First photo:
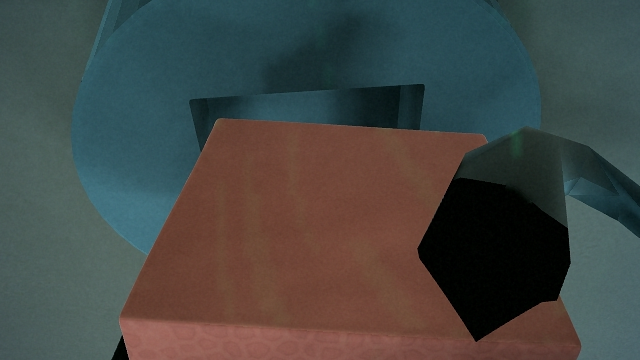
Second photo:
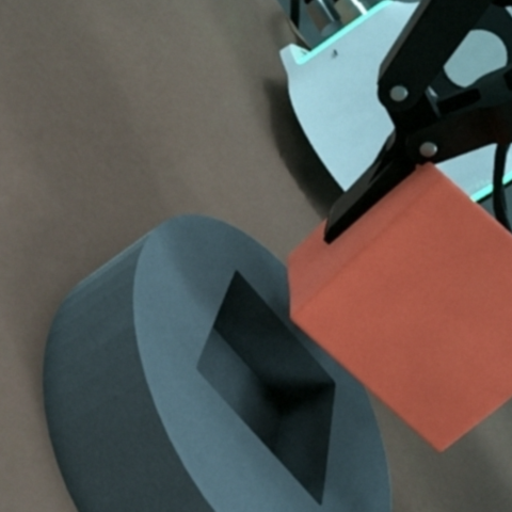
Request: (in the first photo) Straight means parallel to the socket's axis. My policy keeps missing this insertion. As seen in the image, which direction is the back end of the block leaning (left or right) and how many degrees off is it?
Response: Left, 7 degrees
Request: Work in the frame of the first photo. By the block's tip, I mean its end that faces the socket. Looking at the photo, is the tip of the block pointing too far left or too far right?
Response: It's pointing too far right.
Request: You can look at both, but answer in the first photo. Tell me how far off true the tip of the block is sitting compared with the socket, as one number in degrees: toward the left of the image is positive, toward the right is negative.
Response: -7°
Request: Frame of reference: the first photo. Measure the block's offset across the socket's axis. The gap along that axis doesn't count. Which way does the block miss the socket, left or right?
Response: right
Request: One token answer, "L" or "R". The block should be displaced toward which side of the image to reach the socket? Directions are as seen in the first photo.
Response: L
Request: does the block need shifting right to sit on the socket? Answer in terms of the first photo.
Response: no
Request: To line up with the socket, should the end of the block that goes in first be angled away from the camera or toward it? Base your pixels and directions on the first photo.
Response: toward
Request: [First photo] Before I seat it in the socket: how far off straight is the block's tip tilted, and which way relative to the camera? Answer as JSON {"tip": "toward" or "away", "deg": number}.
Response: {"tip": "away", "deg": 15}
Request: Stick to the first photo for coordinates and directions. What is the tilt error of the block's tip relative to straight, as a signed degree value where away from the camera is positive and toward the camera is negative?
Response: +15°
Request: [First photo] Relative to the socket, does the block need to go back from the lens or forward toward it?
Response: Back from the lens, 7.2 mm.
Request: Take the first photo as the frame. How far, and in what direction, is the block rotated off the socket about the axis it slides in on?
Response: 3 degrees clockwise
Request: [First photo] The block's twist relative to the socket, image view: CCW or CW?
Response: CW
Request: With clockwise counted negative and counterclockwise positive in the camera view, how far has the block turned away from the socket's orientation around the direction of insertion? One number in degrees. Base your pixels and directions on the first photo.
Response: -3°
